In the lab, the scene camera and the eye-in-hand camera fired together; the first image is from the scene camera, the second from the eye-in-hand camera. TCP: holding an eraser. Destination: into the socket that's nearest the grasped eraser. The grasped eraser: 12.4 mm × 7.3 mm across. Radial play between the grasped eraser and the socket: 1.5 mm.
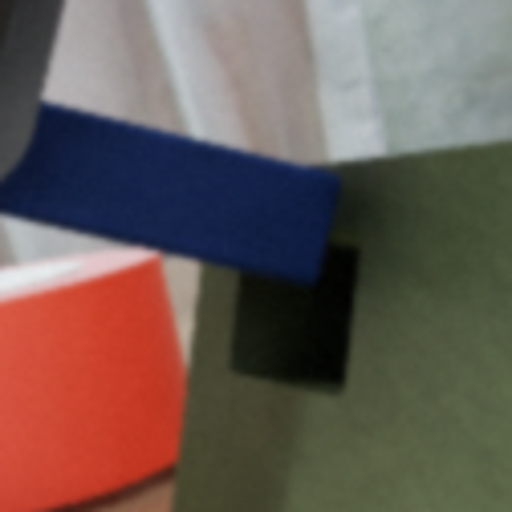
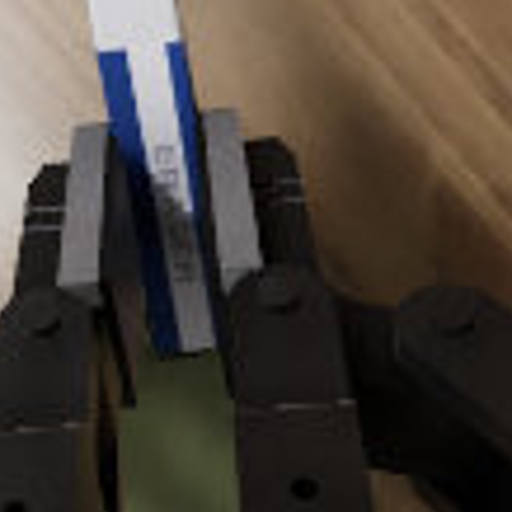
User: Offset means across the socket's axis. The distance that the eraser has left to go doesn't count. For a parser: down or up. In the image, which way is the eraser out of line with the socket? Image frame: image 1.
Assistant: up

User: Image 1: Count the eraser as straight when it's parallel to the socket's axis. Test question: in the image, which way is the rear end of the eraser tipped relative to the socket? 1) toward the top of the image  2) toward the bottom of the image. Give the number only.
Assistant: 1

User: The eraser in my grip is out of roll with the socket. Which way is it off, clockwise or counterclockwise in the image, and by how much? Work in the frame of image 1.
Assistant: Clockwise, by 5°.
